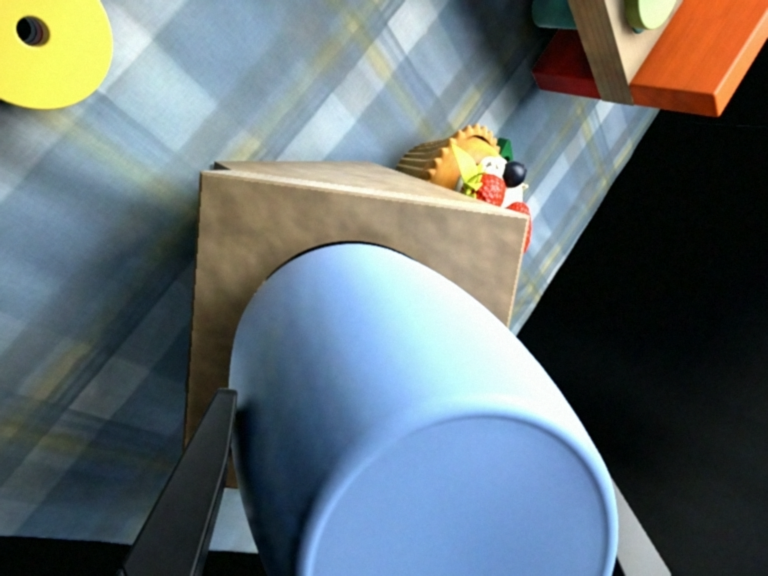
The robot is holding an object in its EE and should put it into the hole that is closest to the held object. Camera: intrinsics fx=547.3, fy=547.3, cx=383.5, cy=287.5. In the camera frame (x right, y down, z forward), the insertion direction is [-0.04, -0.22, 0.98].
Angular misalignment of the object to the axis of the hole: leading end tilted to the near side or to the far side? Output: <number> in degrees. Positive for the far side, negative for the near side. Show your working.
Leading end at (351, 359)
50 mm back along its center line: (384, 416)
If it were straight, that would be at (348, 429)
The difference has a component of 13.1 px to the near side
At about 3.81 px/mm, that's 13.1 / 3.81 = 3.4 mm
Its rear end leans asin(3.4 / 50) = 4° that way, so its leading end points to the far side
=> 4
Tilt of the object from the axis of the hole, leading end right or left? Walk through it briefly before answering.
Leading end at (351, 359)
50 mm back along its center line: (384, 416)
If it were straight, that would be at (348, 429)
The difference has a component of 35.4 px right
At about 4.12 px/mm, that's 35.4 / 4.12 = 8.6 mm
Its rear end leans asin(8.6 / 50) = 10° that way, so its leading end points left
=> left
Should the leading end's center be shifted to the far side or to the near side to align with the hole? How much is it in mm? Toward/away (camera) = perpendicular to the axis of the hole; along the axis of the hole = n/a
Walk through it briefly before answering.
Leading end at (351, 359), hole at (351, 350)
Gap along the axis ≈ 10.4 mm
Pushed straight in, it lands at (352, 348)
Its miss has a component of 1.4 px to the near side
Scale that way ≈ 2.72 px/mm
Offset = 1.4 / 2.72 = 0.5 mm
=> far side, 0.5 mm
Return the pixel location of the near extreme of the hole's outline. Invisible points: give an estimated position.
(357, 240)
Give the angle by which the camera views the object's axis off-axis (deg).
19 degrees
